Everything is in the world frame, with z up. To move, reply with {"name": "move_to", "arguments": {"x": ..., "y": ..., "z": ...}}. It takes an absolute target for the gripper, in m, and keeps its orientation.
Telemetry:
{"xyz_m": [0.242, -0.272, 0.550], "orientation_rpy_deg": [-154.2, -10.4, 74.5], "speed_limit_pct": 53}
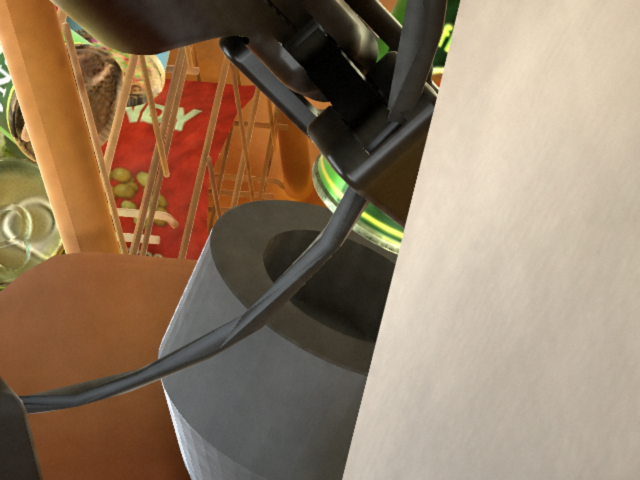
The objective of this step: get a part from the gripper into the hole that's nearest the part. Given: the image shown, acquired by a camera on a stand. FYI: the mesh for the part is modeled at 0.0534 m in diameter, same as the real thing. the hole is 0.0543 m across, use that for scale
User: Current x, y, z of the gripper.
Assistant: [0.242, -0.272, 0.550]
